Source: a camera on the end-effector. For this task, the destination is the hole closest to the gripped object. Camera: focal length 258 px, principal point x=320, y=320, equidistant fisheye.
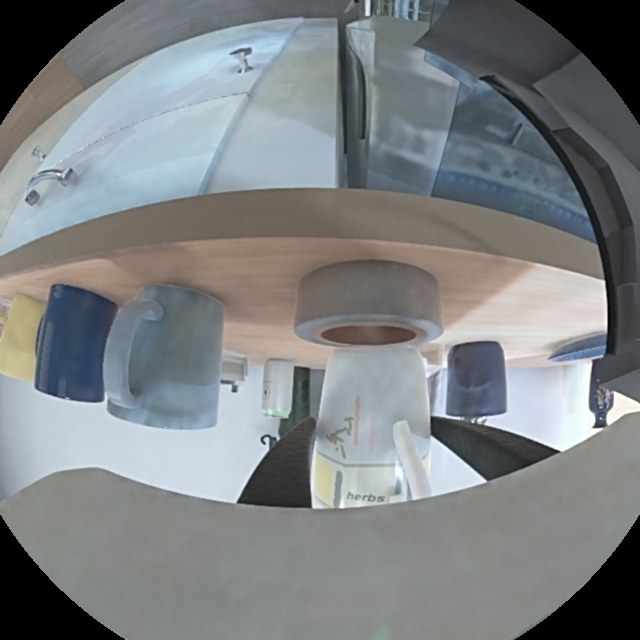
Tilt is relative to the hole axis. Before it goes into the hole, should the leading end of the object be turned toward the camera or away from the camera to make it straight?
away
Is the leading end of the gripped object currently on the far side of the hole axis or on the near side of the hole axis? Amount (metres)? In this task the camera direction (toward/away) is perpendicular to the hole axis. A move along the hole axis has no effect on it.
Unclear from this view: probably between 0.0100 m to the near side and 0.0030 m to the far side. I'd look again from closer, or from another side.
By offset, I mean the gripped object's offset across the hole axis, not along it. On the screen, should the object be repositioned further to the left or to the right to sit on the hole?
It should be repositioned further to the left.
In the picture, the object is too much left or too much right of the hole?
Too much right
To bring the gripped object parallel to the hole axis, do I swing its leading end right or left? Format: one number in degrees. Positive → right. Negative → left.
0
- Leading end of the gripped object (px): x=375, y=347
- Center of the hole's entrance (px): x=368, y=337
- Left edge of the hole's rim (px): x=321, y=336
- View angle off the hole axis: 78 degrees
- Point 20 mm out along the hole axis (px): x=368, y=370
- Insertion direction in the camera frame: [0.05, -0.96, 0.27]
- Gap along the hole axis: 0.0077 m
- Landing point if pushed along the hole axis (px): x=375, y=334
